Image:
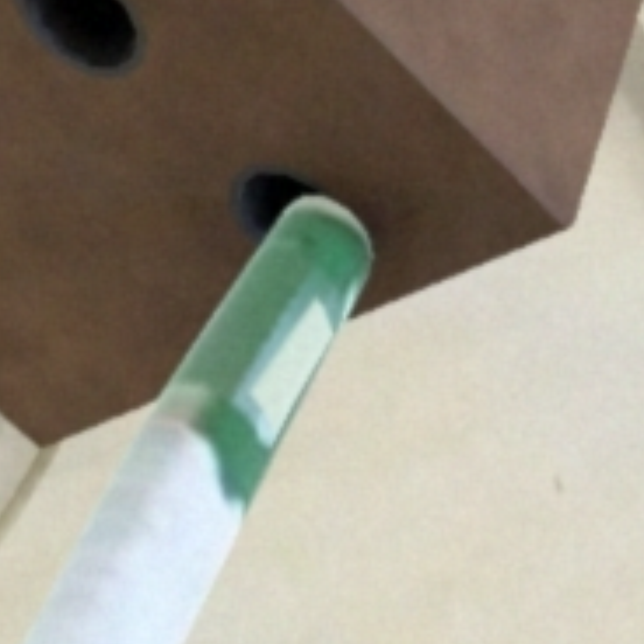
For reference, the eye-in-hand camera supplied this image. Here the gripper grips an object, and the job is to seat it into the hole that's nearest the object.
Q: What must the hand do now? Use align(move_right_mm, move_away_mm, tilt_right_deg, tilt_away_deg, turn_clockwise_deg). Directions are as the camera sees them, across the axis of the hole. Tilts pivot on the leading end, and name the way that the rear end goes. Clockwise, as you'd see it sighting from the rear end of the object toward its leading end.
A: align(-4.1, 1.4, 6, 10, 0)
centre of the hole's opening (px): (292, 219)
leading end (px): (327, 241)
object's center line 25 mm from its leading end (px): (242, 391)
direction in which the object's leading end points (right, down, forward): [0.32, -0.57, 0.76]
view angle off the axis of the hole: 50°
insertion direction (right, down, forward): [0.27, -0.72, 0.63]
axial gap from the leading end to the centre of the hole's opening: 2.1 mm
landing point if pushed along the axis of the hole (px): (333, 226)
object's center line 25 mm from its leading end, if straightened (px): (255, 432)
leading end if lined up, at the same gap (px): (286, 234)
